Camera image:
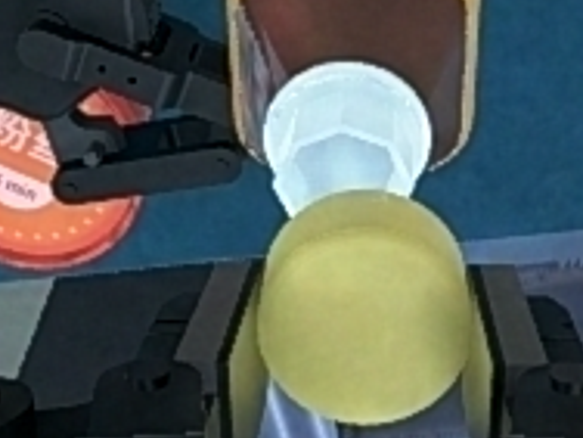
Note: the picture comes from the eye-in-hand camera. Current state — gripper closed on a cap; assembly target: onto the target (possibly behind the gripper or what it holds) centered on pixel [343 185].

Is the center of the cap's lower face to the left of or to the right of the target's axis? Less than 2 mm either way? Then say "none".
Right
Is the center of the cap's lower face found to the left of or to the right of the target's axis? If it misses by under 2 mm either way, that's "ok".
Right
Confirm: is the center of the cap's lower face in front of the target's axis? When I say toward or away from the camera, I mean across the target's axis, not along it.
Yes
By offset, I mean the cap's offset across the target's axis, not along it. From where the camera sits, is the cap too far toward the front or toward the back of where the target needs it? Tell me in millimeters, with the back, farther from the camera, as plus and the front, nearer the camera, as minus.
-5.0 mm
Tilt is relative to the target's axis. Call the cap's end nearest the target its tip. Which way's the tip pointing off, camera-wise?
Away from the camera.
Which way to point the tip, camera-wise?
Toward the camera.
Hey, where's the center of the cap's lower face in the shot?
(364, 284)
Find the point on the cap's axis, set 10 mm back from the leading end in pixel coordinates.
(364, 311)
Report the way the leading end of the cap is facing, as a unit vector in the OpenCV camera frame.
[-0.06, -0.36, 0.93]
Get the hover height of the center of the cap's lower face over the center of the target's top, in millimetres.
35.7
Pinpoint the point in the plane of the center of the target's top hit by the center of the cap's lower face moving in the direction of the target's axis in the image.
(369, 163)
